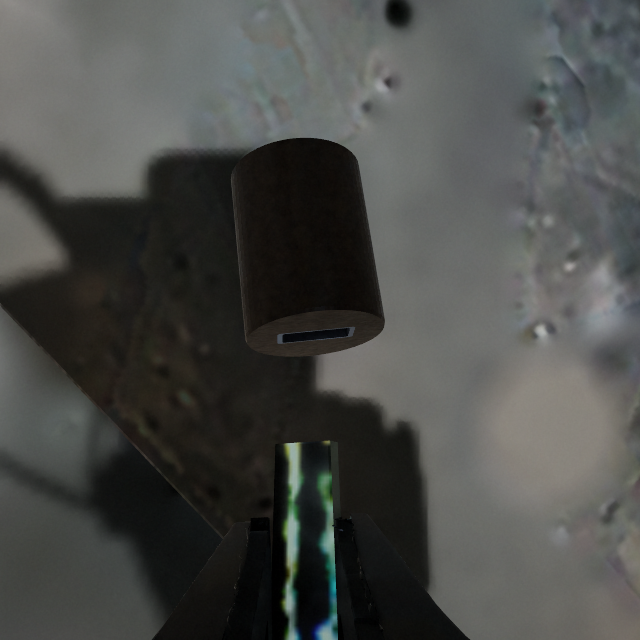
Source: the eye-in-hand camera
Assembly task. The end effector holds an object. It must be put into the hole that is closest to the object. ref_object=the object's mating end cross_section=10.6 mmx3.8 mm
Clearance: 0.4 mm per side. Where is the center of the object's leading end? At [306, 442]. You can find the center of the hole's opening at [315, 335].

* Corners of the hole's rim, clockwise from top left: [282, 334], [350, 327], [347, 336], [282, 342]
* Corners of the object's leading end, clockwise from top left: [274, 443], [329, 440], [338, 442], [284, 445]
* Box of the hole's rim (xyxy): [282, 327, 350, 342]
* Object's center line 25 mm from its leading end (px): [307, 613]
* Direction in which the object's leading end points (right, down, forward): [-0.01, -0.96, 0.29]
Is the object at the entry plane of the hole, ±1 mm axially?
No
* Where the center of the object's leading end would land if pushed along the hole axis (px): [294, 337]
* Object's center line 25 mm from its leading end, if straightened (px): [326, 613]
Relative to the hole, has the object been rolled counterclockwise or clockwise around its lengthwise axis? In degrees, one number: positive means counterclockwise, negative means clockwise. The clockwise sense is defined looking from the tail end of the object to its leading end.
26
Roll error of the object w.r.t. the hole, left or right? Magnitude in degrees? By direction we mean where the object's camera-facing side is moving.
Left, 26 deg
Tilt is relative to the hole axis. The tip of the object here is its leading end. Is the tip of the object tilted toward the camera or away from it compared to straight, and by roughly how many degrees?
Toward the camera, 3°
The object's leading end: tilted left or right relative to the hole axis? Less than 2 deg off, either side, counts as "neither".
Right
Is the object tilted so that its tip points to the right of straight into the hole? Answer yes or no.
yes
